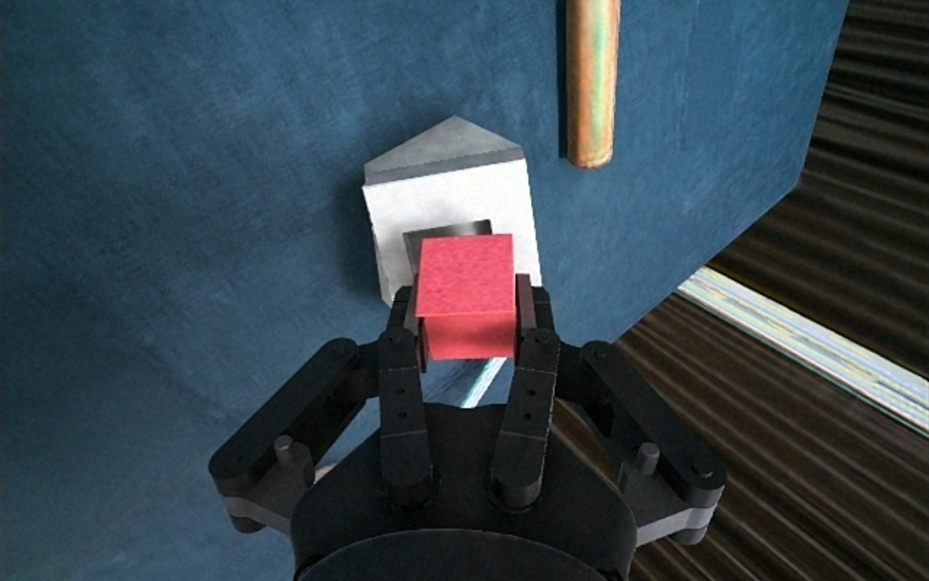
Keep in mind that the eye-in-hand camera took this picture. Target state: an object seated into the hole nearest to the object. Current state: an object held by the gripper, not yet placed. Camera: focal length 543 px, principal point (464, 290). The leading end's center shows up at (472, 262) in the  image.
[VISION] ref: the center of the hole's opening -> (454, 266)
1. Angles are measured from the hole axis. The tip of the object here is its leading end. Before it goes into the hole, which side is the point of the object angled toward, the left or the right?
It's angled toward the left.
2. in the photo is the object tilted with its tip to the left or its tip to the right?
left
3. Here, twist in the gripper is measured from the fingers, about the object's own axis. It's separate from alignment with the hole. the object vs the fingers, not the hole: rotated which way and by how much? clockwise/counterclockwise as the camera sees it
counterclockwise, 6°
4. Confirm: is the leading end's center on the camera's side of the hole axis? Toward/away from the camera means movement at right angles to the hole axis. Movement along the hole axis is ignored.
yes
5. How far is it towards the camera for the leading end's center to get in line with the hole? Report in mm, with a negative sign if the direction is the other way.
-7.3
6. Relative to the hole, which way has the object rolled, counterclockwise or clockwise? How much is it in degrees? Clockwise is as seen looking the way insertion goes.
clockwise, 4 deg
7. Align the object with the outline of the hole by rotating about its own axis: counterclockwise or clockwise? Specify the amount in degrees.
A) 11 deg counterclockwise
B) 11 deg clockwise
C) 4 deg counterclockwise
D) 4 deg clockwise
C
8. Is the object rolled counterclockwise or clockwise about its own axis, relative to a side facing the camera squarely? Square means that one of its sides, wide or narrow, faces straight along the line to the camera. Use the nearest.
counterclockwise
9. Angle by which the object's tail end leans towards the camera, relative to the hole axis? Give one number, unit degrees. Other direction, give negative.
-31
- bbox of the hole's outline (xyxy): [402, 218, 503, 310]
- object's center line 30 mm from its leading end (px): (470, 326)
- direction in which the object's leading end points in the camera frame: [0.03, -0.84, 0.55]
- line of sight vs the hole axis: 23 deg
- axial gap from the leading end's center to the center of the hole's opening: 10.4 mm
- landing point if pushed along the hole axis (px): (472, 252)
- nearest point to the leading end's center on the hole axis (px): (452, 276)
